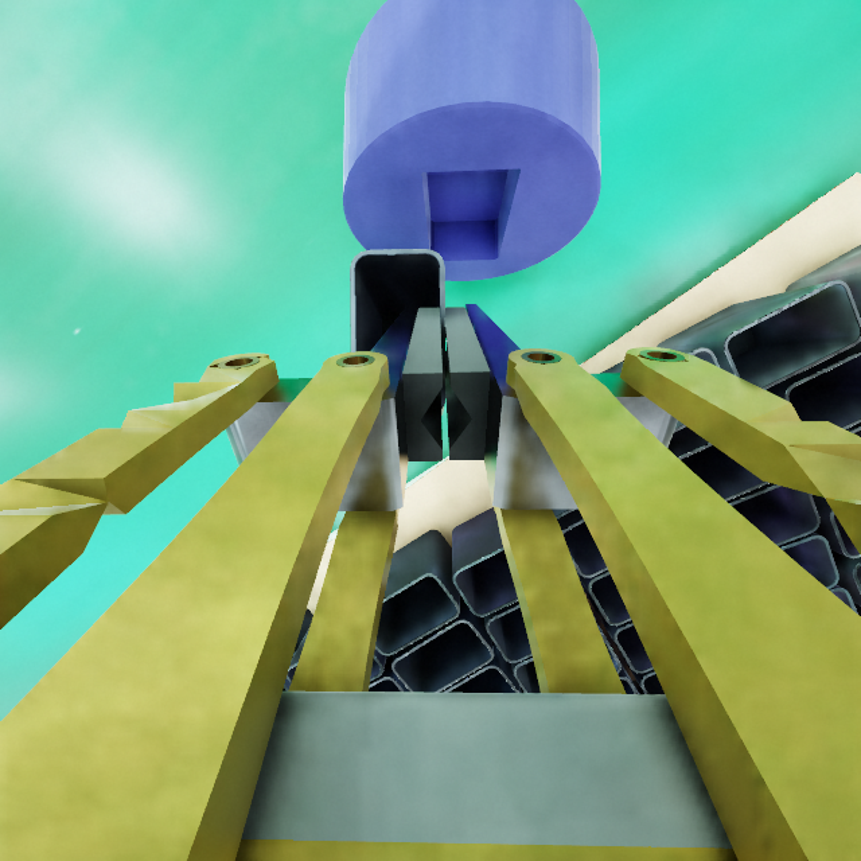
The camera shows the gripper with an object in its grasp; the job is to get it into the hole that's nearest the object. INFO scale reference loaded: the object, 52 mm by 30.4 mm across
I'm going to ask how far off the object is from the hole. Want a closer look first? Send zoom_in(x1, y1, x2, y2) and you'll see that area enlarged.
zoom_in(140, 0, 630, 490)
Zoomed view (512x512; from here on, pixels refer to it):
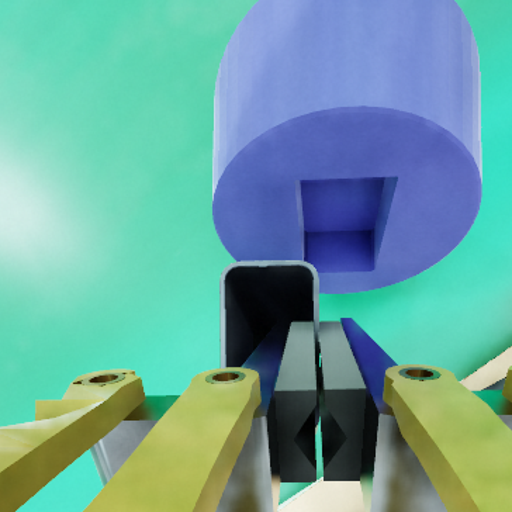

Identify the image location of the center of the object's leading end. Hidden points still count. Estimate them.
[277, 297]

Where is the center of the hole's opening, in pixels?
[341, 234]

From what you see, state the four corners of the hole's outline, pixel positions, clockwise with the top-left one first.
[294, 180], [398, 176], [374, 271], [304, 273]

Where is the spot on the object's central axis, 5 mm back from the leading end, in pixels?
[277, 311]

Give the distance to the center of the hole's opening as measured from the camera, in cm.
16.3 cm

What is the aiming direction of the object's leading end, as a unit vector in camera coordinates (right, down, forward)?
[-0.01, -1.00, 0.02]

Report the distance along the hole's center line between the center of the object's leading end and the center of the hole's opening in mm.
27.1 mm

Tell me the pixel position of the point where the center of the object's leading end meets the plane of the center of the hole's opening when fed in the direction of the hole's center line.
[277, 228]

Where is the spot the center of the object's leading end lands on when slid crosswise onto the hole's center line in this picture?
[341, 302]

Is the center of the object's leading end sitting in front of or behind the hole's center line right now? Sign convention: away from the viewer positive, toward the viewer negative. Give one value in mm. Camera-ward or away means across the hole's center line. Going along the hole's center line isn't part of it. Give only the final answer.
-3.7

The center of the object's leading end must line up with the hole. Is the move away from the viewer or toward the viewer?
away

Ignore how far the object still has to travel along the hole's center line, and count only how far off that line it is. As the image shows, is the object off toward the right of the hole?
No

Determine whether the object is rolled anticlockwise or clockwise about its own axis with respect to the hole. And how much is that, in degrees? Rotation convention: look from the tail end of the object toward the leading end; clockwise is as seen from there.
clockwise, 2°

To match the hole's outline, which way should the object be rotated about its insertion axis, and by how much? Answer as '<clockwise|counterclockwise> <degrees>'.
counterclockwise 2

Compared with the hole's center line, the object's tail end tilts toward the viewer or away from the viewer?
away

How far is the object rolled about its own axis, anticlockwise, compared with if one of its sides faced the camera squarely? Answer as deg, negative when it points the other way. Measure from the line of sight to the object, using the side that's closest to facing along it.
+5
